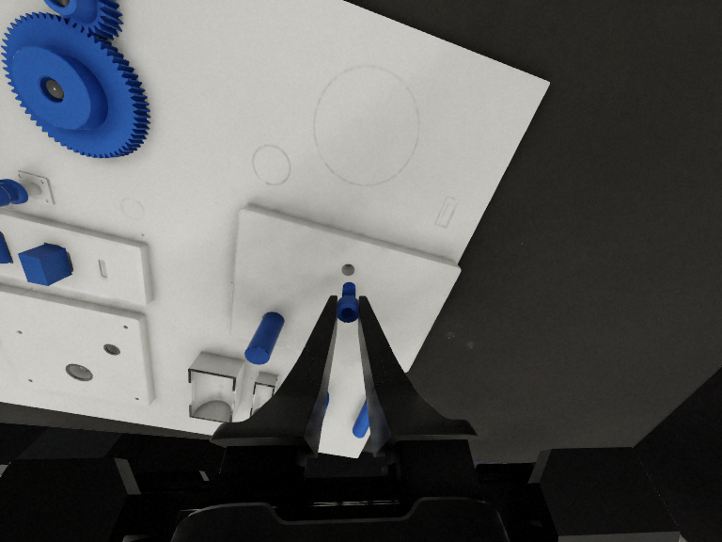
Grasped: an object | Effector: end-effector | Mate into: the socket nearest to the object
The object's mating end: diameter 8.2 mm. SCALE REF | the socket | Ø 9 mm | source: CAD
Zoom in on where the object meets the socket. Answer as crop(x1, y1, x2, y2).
crop(310, 250, 410, 350)
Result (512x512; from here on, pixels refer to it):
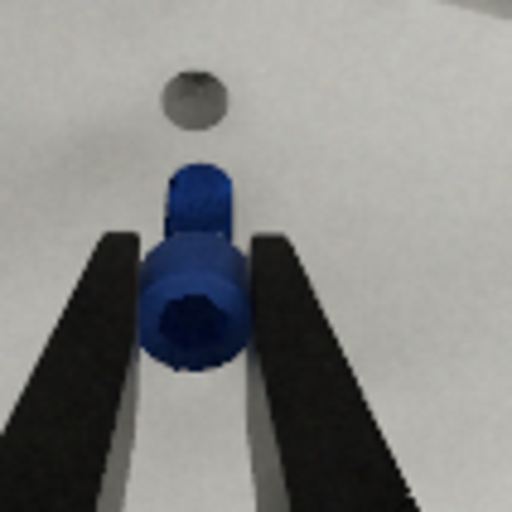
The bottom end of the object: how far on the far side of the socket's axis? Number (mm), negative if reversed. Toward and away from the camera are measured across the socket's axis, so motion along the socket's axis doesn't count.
3
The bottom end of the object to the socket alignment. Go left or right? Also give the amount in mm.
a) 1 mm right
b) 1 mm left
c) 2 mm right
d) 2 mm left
d
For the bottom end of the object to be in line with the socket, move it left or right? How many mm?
Left, 2 mm
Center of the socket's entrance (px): (195,101)
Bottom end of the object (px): (200,188)
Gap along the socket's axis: 18 mm
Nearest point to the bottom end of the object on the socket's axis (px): (188,169)
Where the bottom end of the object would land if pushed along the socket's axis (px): (205,119)
